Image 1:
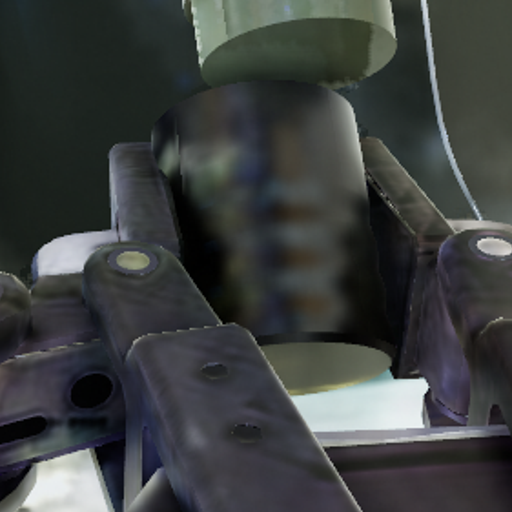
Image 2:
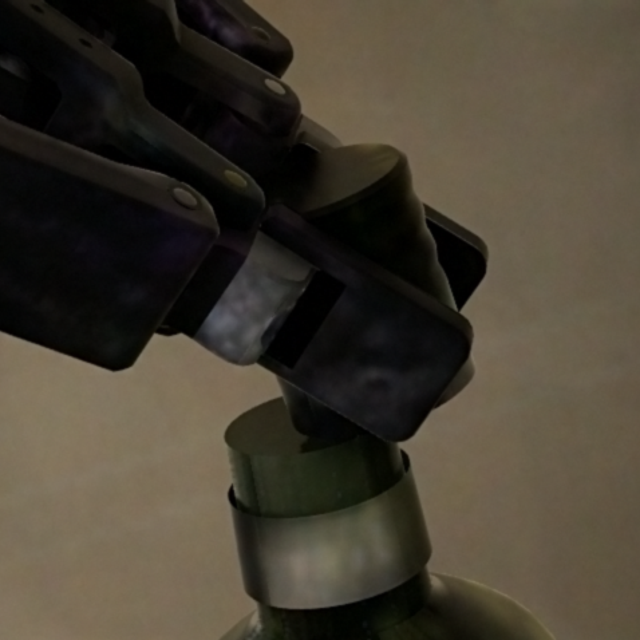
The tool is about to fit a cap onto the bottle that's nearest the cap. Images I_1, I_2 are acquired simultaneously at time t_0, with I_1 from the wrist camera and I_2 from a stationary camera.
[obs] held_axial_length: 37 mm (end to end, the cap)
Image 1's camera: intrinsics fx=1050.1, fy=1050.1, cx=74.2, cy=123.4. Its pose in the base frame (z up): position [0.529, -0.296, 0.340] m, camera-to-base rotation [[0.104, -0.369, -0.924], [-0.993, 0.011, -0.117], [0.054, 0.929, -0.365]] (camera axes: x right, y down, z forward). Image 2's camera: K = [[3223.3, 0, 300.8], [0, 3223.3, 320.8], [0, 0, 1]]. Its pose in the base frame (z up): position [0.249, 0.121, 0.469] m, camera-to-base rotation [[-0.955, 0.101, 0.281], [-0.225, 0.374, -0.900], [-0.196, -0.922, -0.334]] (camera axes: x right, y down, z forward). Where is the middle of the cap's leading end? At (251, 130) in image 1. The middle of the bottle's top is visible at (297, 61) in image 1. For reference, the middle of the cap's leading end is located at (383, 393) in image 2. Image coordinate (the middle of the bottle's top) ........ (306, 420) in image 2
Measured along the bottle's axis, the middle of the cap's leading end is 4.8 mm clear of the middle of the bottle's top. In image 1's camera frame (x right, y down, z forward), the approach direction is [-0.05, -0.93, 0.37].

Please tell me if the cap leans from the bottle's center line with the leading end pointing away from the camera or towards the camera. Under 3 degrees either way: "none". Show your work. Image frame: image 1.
Leading end at (251, 130)
30 mm back along its center line: (276, 320)
If it were straight, that would be at (275, 326)
The difference has a component of 4.5 px towards the camera
At about 1.26 px/mm, that's 4.5 / 1.26 = 3.6 mm
Its tail end leans asin(3.6 / 30) = 7° that way, so its leading end points away from the camera
So: Away
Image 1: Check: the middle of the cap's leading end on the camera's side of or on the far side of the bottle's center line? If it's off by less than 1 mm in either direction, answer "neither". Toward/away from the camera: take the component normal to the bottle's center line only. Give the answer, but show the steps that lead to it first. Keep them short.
Image 1: leading end at (251, 130), bottle at (297, 61)
Image 2: leading end at (383, 393), bottle at (306, 420)
Let g be the gap along the axis, d the offset away from image 1's camera, and s the offset to the right in image 1
s ≈ -7.9 mm
In image 1 it looks 9.4 mm out along the axis: 0.92 g + 0.4 d + 0.01 s = 9.4
In image 2 it looks 13.0 mm across the axis (right is positive): 1.0 d - 0.02 s = 13.0
Solving: g = 4.7 mm, d = 12.8 mm
So: Far side
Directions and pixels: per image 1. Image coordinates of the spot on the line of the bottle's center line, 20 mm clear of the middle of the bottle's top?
(316, 195)
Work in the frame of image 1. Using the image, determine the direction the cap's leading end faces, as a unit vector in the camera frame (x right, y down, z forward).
[-0.04, -0.88, 0.47]
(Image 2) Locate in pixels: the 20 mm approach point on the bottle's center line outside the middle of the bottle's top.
(282, 307)
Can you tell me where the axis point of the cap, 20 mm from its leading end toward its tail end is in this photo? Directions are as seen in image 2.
(345, 281)
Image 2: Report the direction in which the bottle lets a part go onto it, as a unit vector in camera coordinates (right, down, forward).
[0.20, 0.92, 0.33]
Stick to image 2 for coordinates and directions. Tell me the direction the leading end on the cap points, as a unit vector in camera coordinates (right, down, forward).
[0.31, 0.89, 0.33]
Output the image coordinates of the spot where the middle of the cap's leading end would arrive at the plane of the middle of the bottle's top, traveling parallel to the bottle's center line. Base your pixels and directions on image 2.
(389, 420)
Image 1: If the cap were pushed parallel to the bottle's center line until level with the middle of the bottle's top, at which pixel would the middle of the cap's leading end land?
(247, 102)
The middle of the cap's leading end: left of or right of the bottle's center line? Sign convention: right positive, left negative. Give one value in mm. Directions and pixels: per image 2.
13.1
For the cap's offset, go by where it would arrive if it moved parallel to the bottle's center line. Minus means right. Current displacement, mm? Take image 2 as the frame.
-13.1 mm
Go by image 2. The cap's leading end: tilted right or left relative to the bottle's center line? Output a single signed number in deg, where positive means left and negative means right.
-7
